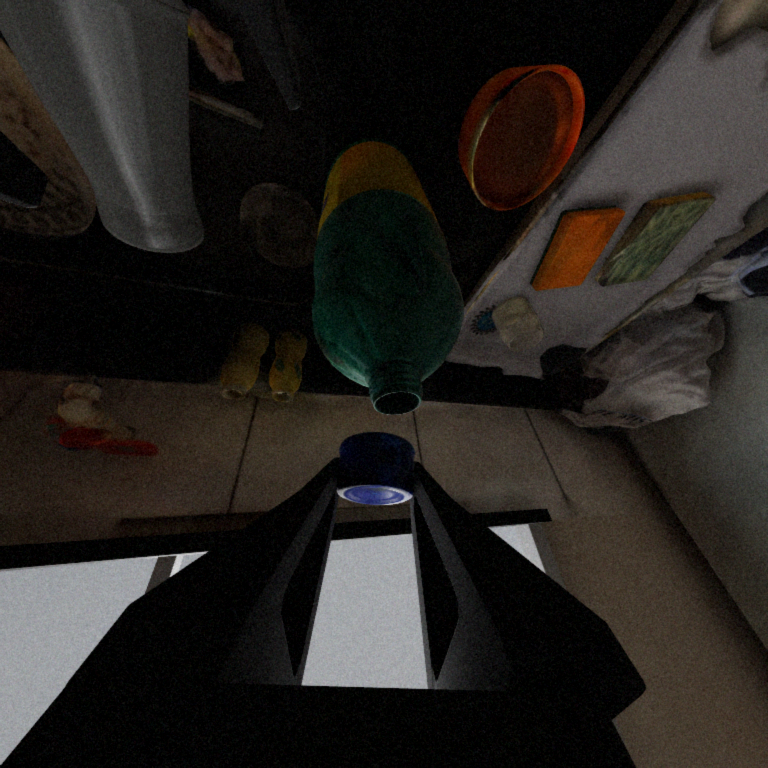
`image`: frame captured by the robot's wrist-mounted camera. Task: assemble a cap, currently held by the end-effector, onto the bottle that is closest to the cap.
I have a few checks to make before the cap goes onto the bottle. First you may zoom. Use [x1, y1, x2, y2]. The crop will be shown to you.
[270, 320, 480, 530]
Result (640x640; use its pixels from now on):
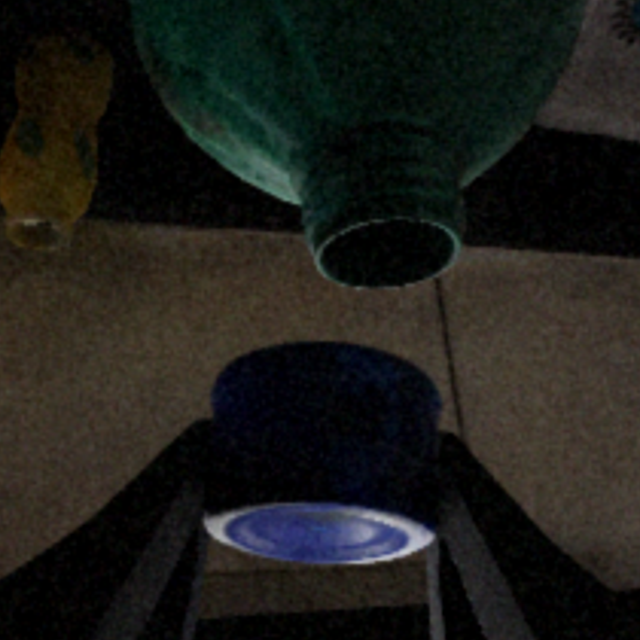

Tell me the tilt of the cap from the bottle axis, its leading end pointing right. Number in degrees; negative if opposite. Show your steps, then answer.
Leading end at [327, 394]
20 mm back along its center line: [319, 534]
If it were straight, that would be at [335, 537]
The difference has a component of 14.9 px left
At about 7.33 px/mm, that's 14.9 / 7.33 = 2.0 mm
Its back end leans asin(2.0 / 20) = 6° that way, so its leading end points right
Answer: 6

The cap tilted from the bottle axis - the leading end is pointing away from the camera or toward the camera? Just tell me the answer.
Away

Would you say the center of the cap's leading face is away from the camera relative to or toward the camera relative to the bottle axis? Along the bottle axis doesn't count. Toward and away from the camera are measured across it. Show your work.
Leading end at [327, 394], bottle at [388, 256]
Gap along the axis ≈ 27.2 mm
Pushed straight on, it lands at [317, 241]
Its miss has a component of 21.5 px toward the camera
Scale that way ≈ 2.8 px/mm
Offset = 21.5 / 2.8 = 7.7 mm
Answer: Toward

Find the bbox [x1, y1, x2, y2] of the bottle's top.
[314, 216, 463, 290]

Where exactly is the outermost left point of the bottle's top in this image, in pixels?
[313, 263]

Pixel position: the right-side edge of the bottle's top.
[463, 249]

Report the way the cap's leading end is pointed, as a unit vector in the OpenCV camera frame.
[0.03, -0.77, 0.64]

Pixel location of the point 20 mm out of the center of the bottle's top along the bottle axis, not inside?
[401, 360]

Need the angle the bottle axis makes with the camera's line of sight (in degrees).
61°

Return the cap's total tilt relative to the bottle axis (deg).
8°
